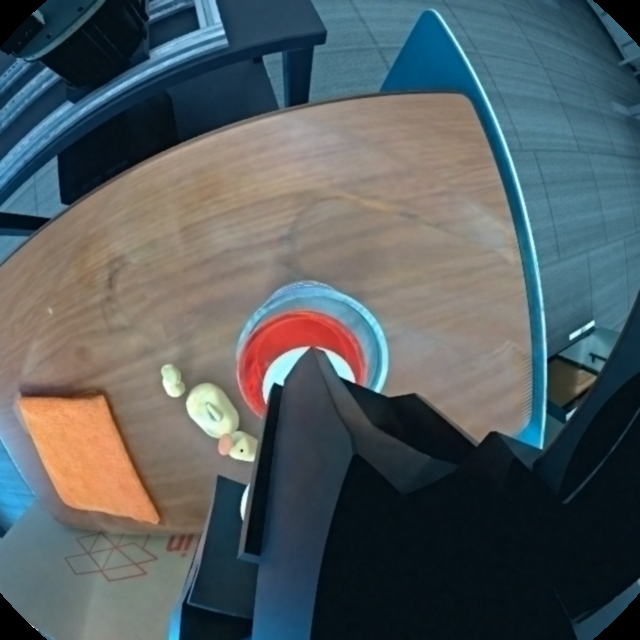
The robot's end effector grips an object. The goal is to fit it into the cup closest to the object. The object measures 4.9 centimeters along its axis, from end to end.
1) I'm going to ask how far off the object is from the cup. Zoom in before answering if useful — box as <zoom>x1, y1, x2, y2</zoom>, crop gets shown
<zoom>170, 270, 400, 500</zoom>
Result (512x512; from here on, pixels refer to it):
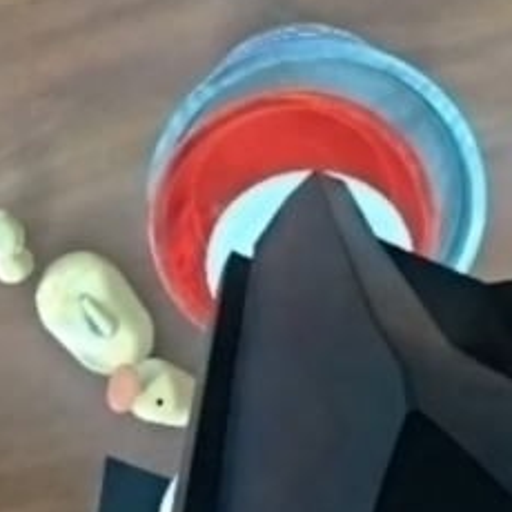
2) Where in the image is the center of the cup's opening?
(294, 238)
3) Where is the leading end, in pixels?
(310, 264)
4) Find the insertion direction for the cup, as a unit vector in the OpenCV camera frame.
[-0.08, -0.18, 0.98]
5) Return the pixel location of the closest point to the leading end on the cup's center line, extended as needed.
(297, 269)
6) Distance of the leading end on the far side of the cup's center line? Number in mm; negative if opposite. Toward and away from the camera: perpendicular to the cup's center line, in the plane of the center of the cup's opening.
-0.6
